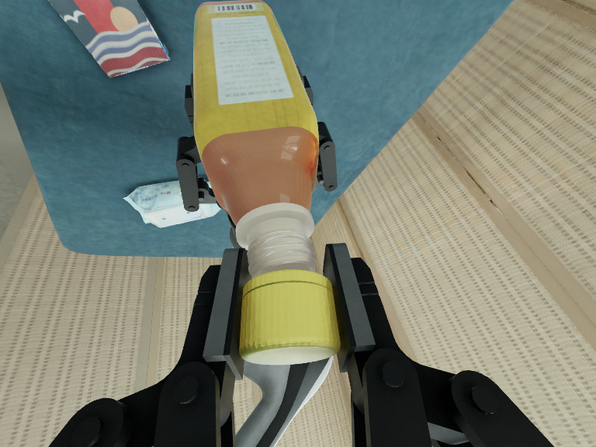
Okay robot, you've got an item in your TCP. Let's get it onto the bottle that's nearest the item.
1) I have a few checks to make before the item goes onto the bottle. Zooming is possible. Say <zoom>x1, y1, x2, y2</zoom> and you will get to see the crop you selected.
<zoom>210, 230, 370, 390</zoom>
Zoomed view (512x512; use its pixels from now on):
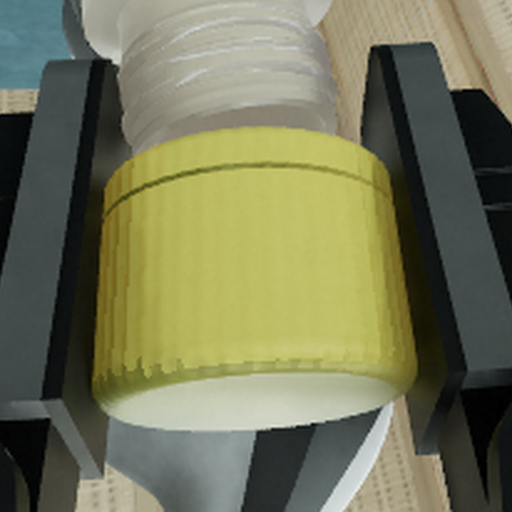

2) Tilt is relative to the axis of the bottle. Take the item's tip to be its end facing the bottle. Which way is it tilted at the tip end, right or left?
right

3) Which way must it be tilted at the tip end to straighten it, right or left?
left

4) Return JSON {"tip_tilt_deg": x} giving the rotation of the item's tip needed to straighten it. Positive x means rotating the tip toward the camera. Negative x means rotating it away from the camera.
{"tip_tilt_deg": 5}

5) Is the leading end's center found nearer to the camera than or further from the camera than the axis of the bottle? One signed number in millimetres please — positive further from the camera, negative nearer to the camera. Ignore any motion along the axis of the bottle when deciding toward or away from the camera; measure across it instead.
-5.8
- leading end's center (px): (248, 189)
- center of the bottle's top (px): (238, 145)
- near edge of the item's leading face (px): (237, 123)
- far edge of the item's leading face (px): (256, 239)
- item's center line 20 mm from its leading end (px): (257, 388)
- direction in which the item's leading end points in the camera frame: [-0.07, -0.79, 0.61]
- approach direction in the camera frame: [-0.22, -0.82, 0.53]
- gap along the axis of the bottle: 7.5 mm
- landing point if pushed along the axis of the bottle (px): (235, 126)
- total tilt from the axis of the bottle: 10°
